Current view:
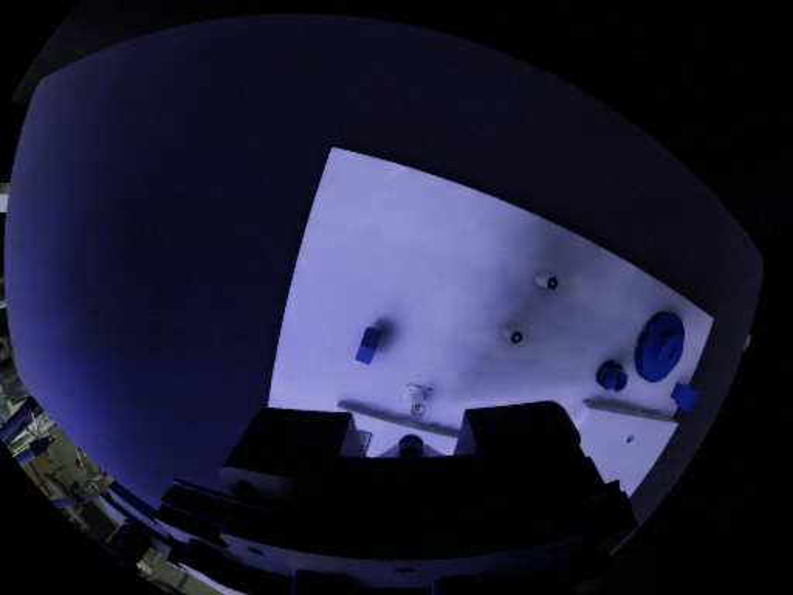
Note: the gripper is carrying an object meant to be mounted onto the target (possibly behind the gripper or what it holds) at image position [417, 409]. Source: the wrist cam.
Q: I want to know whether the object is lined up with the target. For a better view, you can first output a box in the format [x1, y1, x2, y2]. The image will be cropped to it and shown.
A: [350, 350, 510, 510]
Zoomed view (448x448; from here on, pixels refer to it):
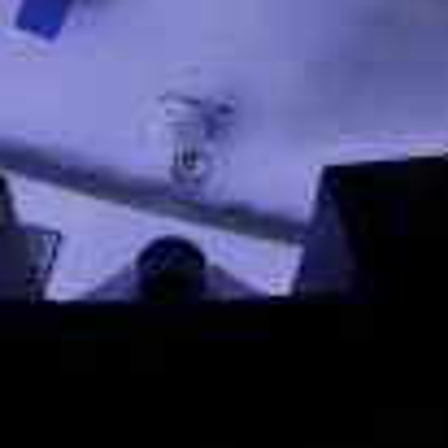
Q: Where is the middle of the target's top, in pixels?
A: (189, 167)
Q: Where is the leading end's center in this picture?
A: (171, 265)
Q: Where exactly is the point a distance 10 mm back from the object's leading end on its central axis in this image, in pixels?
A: (172, 290)
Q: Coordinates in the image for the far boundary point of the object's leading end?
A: (173, 295)
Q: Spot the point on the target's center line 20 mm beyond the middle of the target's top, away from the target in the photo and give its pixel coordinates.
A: (194, 218)
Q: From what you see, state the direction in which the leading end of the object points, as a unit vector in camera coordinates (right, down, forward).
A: [0.03, -0.02, 1.00]
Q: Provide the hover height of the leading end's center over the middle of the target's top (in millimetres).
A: 26.2
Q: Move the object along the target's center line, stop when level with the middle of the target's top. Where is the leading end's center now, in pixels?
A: (168, 195)
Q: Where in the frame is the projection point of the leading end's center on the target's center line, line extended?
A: (195, 235)
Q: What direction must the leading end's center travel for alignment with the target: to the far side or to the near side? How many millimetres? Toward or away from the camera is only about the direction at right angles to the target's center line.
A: 7.4 mm to the near side
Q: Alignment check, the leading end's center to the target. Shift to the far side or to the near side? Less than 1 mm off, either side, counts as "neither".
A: near side
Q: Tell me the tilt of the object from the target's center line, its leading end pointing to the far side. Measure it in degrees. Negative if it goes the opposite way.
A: 9
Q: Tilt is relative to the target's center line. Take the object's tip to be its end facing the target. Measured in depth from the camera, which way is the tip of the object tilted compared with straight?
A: Away from the camera
